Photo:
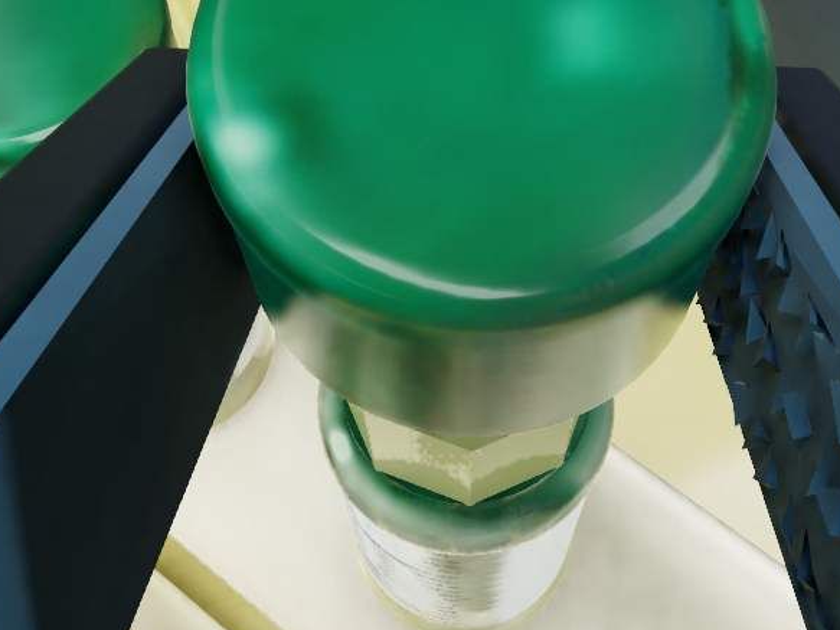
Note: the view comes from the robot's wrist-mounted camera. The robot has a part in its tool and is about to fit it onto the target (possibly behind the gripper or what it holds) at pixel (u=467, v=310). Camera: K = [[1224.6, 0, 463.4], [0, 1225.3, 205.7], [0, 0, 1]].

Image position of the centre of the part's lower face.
(475, 215)

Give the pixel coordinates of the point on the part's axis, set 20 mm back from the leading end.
(481, 68)

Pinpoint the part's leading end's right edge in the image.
(703, 219)

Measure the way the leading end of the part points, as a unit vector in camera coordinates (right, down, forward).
[-0.01, 0.45, 0.89]

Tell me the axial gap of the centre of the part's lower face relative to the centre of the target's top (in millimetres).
31.8 mm

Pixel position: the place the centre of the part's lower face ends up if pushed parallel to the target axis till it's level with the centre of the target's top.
(472, 368)

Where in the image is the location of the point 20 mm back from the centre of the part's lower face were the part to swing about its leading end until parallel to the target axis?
(478, 60)

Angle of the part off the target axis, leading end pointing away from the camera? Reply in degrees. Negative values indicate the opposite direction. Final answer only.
2

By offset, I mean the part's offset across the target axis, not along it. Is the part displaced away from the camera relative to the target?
No

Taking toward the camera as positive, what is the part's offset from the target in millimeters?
6.1 mm

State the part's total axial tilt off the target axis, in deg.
2°
